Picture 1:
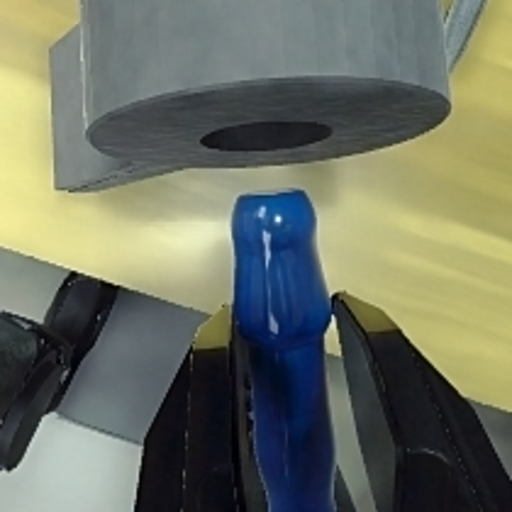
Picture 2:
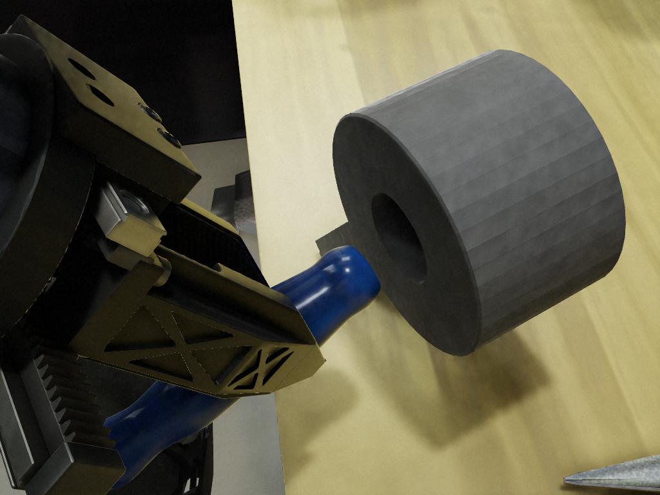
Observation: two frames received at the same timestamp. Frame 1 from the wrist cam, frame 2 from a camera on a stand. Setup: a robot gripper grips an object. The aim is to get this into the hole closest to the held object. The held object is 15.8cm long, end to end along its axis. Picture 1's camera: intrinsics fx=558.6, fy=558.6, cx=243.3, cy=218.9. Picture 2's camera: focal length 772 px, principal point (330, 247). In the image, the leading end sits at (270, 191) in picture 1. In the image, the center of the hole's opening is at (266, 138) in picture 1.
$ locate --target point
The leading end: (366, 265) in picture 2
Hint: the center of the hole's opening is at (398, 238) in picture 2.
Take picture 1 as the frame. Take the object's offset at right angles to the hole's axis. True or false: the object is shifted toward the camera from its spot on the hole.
False

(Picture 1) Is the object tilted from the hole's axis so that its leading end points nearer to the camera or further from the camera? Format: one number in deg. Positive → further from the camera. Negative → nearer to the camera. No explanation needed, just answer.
-12

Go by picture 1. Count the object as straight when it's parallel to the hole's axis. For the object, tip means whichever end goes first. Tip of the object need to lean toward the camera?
No

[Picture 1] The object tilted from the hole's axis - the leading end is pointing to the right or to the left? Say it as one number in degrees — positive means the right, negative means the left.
-1
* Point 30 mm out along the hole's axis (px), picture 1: (276, 282)
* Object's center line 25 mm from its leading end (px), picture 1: (281, 304)
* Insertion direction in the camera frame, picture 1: [-0.07, -0.99, 0.08]
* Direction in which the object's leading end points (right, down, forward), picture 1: [-0.10, -0.99, -0.14]
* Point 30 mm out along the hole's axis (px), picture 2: (302, 287)
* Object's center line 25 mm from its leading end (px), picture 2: (292, 320)
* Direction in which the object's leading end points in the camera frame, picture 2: [0.80, -0.58, 0.13]
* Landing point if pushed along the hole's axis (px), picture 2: (399, 248)
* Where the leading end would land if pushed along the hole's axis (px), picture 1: (267, 142)
